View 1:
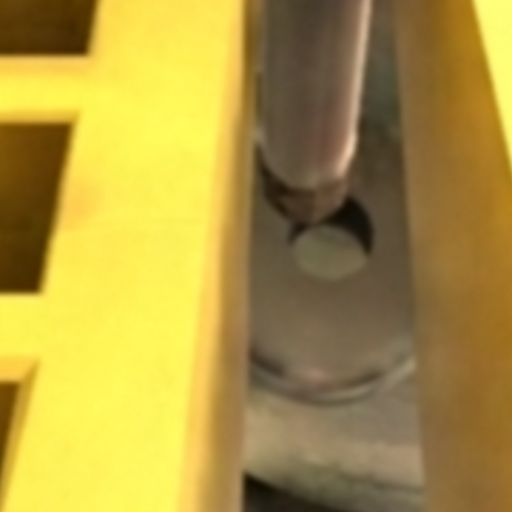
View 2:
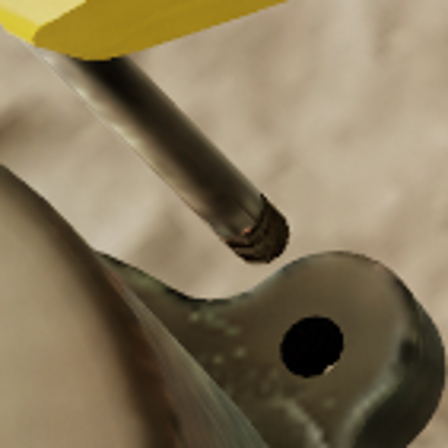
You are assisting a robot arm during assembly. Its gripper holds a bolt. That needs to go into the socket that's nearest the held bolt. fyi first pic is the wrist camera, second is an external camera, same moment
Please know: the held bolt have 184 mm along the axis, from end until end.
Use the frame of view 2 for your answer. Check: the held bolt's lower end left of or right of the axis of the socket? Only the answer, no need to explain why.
right
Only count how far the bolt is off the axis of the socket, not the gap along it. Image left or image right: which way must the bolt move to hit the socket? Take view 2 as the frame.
Image left
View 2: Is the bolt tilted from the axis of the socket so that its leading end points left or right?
right
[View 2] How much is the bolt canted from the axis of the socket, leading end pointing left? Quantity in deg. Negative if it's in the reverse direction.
-2
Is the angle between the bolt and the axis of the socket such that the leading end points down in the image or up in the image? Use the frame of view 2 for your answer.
up
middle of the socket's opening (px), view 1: [330, 234]
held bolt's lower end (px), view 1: [304, 182]
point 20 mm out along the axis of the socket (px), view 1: [339, 159]
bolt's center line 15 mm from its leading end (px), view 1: [309, 101]
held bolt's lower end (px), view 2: [263, 238]
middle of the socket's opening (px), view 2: [312, 347]
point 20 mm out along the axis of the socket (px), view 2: [240, 260]
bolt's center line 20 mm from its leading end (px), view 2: [181, 155]
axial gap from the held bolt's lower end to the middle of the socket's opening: 23 mm
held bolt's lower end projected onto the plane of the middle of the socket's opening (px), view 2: [344, 337]
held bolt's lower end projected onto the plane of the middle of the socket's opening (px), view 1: [298, 265]
